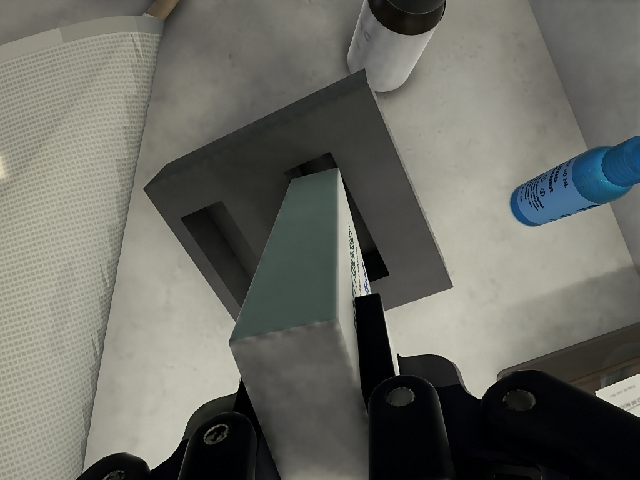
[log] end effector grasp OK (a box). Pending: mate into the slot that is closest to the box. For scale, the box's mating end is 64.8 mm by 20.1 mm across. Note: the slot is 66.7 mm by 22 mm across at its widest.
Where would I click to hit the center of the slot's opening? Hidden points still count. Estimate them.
[339, 226]
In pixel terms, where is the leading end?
[334, 245]
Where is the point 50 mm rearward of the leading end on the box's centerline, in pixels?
[333, 300]
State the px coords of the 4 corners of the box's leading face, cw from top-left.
[291, 178], [338, 166], [374, 305], [331, 314]
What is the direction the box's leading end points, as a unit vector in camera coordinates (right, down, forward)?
[0.04, -0.36, 0.93]
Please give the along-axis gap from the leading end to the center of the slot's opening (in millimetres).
13.5 mm
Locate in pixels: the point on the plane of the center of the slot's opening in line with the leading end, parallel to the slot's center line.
[335, 230]
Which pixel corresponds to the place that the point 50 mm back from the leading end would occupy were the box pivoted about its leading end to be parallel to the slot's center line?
[331, 318]
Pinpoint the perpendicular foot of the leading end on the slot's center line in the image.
[339, 240]
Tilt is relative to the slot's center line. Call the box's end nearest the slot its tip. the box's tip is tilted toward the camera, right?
no
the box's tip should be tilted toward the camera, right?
yes
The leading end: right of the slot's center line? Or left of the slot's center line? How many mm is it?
Left, 1.8 mm
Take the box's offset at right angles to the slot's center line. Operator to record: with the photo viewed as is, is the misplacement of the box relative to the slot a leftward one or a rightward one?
Leftward
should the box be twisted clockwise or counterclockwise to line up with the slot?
counterclockwise
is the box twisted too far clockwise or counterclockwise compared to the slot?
clockwise
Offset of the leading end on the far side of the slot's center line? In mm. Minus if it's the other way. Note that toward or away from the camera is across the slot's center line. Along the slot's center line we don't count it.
2.1
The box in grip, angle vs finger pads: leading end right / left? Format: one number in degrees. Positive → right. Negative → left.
1
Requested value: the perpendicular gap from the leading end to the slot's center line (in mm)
2.8 mm
